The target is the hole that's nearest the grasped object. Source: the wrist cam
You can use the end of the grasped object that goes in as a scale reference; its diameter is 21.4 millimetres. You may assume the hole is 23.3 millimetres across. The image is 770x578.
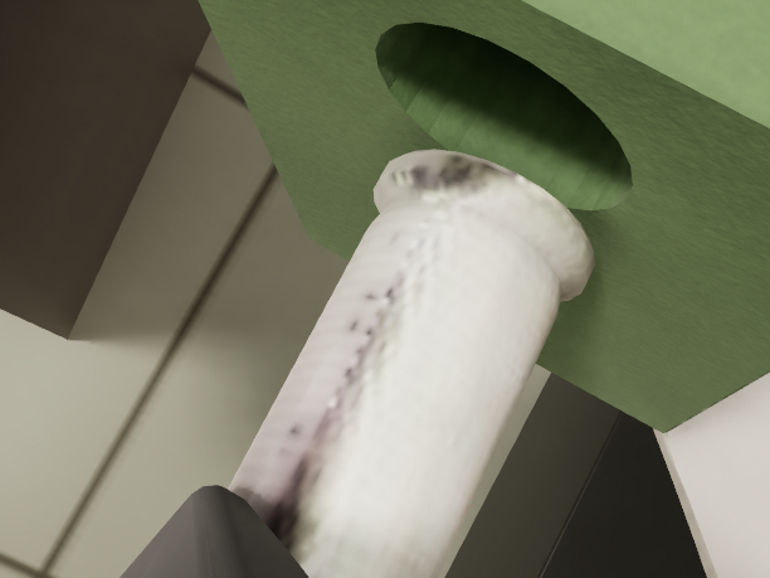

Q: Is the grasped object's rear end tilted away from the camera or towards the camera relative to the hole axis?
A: Towards
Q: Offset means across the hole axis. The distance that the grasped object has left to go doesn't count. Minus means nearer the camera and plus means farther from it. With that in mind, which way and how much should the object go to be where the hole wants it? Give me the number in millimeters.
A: -13 mm
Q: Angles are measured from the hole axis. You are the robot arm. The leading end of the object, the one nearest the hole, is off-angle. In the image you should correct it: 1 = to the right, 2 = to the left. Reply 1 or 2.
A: 1
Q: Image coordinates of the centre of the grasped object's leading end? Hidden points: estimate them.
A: (491, 215)
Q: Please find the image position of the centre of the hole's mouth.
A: (501, 125)
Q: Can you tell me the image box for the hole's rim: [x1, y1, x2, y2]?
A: [375, 22, 632, 210]
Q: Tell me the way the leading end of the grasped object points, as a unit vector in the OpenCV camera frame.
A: [0.40, -0.87, 0.28]
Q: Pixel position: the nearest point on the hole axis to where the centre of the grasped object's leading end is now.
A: (486, 150)
